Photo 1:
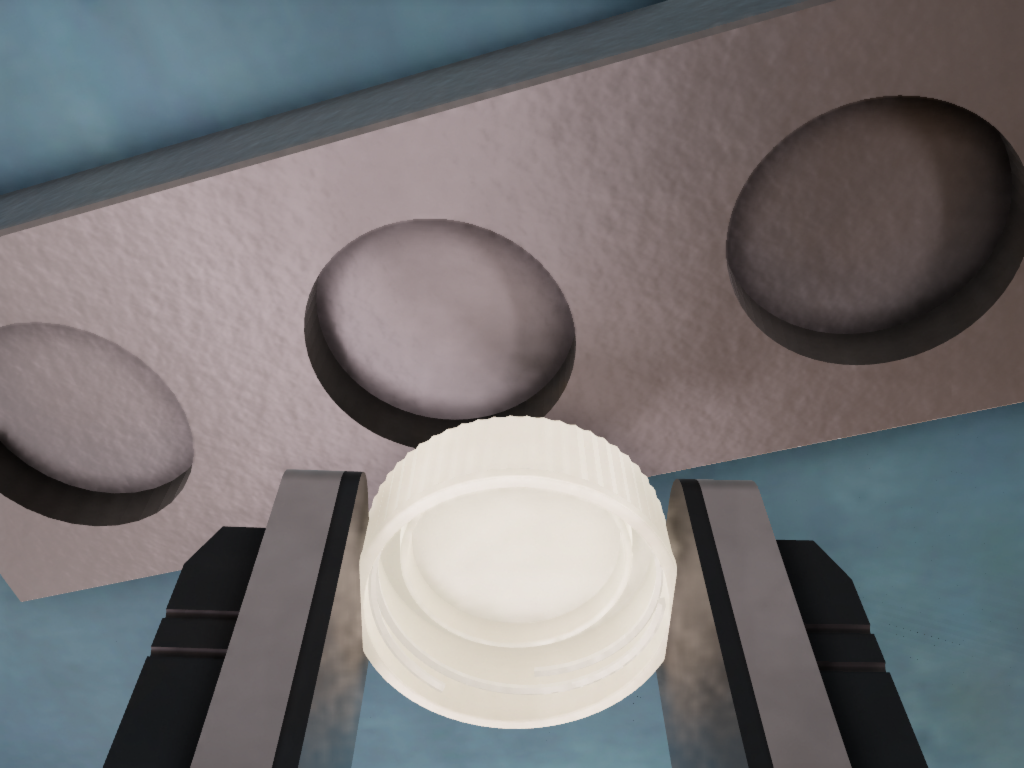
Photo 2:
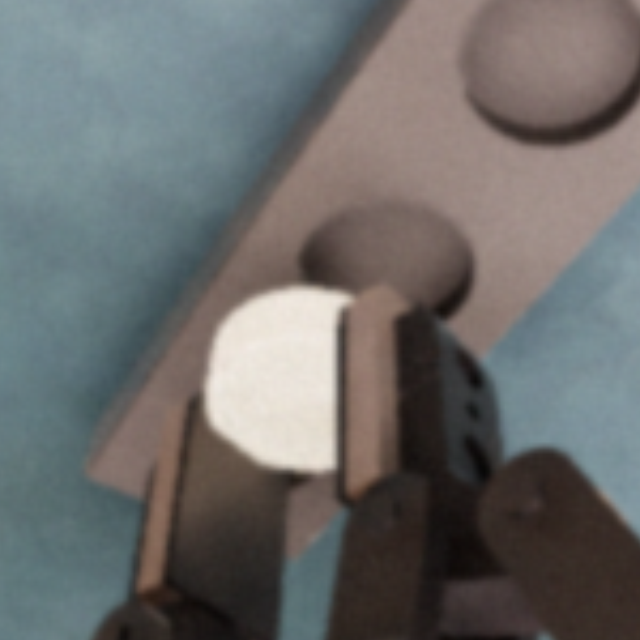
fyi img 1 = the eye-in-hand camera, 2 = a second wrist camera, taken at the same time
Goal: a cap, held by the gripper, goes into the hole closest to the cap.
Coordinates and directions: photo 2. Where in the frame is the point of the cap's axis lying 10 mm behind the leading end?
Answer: [305, 402]
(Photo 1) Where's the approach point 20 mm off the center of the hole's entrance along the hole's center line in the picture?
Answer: [415, 453]
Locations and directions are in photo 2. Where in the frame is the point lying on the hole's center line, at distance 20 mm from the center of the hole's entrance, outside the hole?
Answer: [390, 347]
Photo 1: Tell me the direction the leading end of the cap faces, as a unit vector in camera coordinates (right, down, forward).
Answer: [0.00, -0.51, 0.86]
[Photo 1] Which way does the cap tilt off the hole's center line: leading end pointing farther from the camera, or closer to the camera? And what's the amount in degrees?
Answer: Farther, 4°
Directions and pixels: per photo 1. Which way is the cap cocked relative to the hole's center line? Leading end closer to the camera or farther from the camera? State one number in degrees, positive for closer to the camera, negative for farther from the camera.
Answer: -4
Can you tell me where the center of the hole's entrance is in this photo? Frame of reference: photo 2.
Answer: [386, 273]
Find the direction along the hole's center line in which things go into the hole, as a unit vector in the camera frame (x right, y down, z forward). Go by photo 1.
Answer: [0.06, -0.55, 0.83]
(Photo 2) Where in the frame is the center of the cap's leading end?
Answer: [307, 355]
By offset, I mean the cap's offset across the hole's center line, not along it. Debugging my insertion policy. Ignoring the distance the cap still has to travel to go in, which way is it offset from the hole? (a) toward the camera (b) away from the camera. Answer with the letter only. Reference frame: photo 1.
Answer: b
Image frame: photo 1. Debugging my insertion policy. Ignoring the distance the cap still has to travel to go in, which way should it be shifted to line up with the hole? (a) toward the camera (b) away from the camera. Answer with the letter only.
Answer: a
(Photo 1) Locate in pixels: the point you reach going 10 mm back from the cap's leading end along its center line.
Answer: [516, 605]
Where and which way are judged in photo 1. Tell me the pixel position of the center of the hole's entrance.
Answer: [439, 343]
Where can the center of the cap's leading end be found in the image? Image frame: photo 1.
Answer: [516, 536]
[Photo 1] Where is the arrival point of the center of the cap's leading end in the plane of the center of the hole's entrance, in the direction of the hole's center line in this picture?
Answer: [527, 408]
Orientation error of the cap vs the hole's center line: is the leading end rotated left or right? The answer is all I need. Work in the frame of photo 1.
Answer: Left
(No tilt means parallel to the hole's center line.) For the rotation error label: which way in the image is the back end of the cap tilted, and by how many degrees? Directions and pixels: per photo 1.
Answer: Right, 3°
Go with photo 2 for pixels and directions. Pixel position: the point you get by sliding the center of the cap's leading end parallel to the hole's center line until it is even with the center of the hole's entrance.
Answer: [309, 273]
